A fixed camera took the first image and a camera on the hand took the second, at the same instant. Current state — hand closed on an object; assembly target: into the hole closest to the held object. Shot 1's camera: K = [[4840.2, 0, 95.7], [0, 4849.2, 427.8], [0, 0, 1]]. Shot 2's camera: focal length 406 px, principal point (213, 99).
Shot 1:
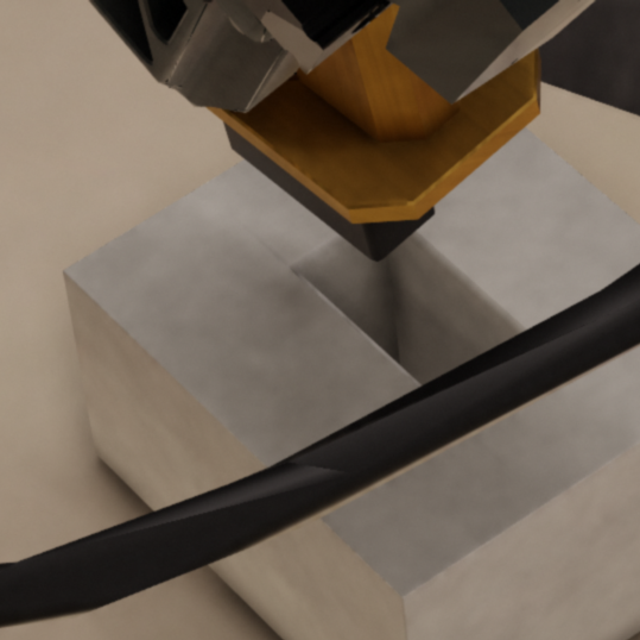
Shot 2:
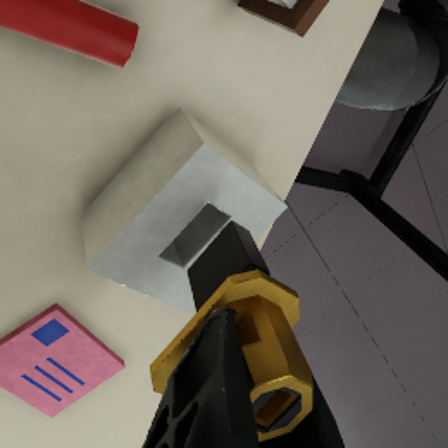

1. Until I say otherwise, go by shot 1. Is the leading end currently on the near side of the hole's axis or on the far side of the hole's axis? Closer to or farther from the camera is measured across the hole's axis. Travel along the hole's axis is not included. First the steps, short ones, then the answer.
Shot 1: leading end at (333, 181), hole at (416, 307)
Shot 2: leading end at (217, 250), hole at (195, 236)
Let g be the gap along the axis, d the offset away from shot 1's camera, and s the offset to the right in shot 1
s ≈ -8.0 mm
In shot 1 it looks 15.3 mm out along the axis: 0.67 g + 0.74 d + 0.01 s = 15.3
In shot 2 it looks 5.0 mm across the axis (right is positive): 0.99 d - 0.13 s = 5.0
Solving: g = 18.5 mm, d = 4.0 mm
So: far side
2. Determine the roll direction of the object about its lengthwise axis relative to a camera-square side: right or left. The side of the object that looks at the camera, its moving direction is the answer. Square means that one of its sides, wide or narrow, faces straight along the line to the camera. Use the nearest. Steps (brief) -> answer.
Across its leading end, its midline runs from (301, 208) to (365, 154)
Square to the camera, that would run from (291, 193) to (375, 169)
So it's rolled about 30° right
So: right
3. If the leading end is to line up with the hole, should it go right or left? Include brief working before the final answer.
Leading end at (333, 181), hole at (416, 307)
Gap along the axis ≈ 18.7 mm
Pushed straight in, it lands at (346, 290)
Its miss has a component of 68.2 px left
Scale that way ≈ 8.53 px/mm
Offset = 68.2 / 8.53 = 8.0 mm
So: right
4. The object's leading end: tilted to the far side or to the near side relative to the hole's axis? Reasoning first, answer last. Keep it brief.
Leading end at (333, 181)
10 mm back along its center line: (318, 129)
If it were straight, that would be at (326, 120)
The difference has a component of 7.4 px to the near side
At about 6.36 px/mm, that's 7.4 / 6.36 = 1.2 mm
Its rear end leans asin(1.2 / 10) = 7° that way, so its leading end points to the far side
So: far side
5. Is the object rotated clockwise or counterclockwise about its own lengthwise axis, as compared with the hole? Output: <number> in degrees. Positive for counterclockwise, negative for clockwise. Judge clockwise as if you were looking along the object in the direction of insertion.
4
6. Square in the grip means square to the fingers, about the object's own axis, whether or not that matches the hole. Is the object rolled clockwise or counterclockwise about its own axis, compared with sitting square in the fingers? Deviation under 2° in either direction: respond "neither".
neither
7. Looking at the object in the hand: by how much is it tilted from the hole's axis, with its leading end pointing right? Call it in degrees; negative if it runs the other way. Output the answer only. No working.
6
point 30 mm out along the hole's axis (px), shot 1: (399, 129)
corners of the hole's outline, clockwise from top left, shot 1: (291, 266), (384, 208), (544, 349), (449, 410)
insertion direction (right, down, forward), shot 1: [0.12, 0.65, 0.75]
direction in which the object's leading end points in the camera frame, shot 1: [0.21, 0.54, 0.82]
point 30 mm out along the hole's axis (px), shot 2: (222, 293)
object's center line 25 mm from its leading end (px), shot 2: (236, 303)
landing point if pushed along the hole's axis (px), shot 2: (200, 218)
